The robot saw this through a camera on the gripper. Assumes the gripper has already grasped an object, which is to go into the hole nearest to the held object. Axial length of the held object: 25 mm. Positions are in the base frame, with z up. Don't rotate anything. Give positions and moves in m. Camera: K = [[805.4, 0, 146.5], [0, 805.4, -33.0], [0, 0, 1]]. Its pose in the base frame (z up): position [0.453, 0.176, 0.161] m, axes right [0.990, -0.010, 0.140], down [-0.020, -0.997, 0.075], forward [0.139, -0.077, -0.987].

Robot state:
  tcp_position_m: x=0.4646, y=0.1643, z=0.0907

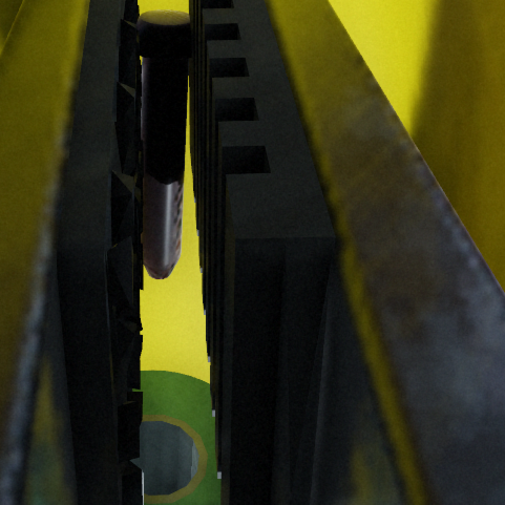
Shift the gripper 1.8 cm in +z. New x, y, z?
x=0.4646, y=0.1643, z=0.1087
